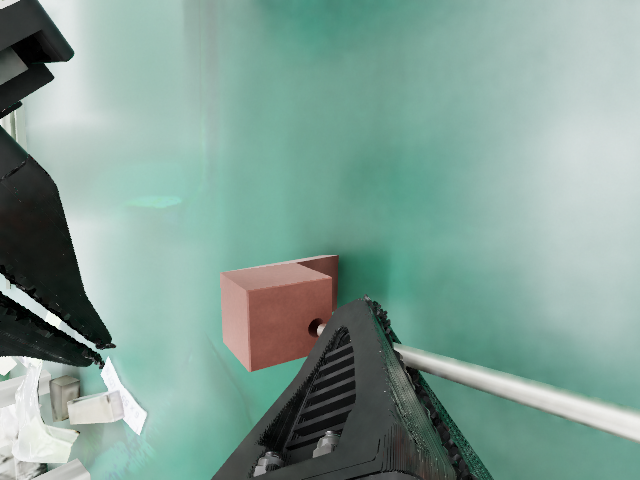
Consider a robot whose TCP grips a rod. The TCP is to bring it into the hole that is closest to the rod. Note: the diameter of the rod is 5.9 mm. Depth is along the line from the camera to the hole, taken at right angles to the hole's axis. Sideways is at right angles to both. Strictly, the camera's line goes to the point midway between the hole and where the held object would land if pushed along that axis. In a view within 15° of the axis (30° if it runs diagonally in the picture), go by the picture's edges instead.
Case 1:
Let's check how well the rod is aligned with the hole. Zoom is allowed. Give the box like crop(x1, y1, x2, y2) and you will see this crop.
crop(260, 290, 360, 390)
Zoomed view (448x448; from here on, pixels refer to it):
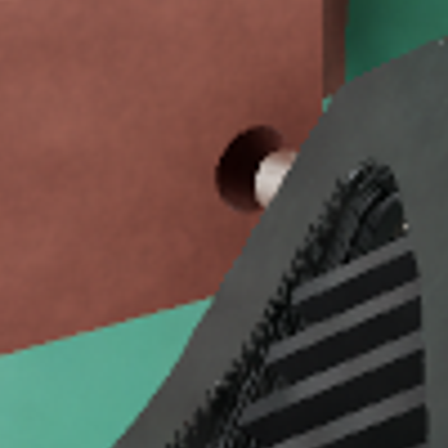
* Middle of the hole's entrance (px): (255, 169)
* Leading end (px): (279, 180)
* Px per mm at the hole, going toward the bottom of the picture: 10.4
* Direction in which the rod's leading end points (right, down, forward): [-0.53, 0.04, 0.85]
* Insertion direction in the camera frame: [-0.52, -0.13, 0.84]
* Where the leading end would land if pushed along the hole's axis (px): (242, 157)
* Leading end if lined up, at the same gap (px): (291, 192)
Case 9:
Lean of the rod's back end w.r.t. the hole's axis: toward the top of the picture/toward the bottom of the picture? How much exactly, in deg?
Unclear from this view: somewhere between 33 degrees up and 4 degrees up. I'd look again from closer, or from another side.
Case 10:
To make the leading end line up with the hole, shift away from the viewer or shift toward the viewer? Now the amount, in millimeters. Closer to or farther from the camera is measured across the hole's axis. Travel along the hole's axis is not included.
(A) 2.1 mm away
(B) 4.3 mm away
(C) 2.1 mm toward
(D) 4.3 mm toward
A
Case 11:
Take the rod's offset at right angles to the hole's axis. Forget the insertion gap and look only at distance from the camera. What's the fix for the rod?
Move it away from the camera.
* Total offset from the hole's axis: 2.1 mm
